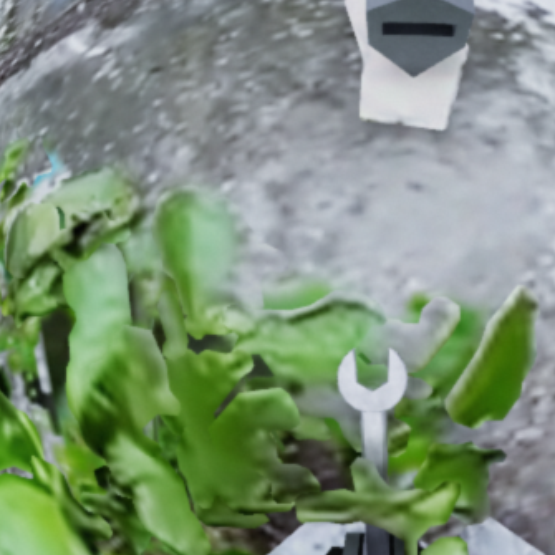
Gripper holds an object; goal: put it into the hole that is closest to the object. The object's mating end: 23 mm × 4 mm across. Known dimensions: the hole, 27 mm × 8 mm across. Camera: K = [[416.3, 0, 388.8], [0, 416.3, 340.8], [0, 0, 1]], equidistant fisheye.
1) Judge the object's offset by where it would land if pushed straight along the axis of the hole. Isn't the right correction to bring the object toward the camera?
Yes

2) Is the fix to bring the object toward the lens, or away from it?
Toward the lens, 4.4 mm.

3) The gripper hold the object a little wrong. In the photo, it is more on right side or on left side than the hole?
Left side
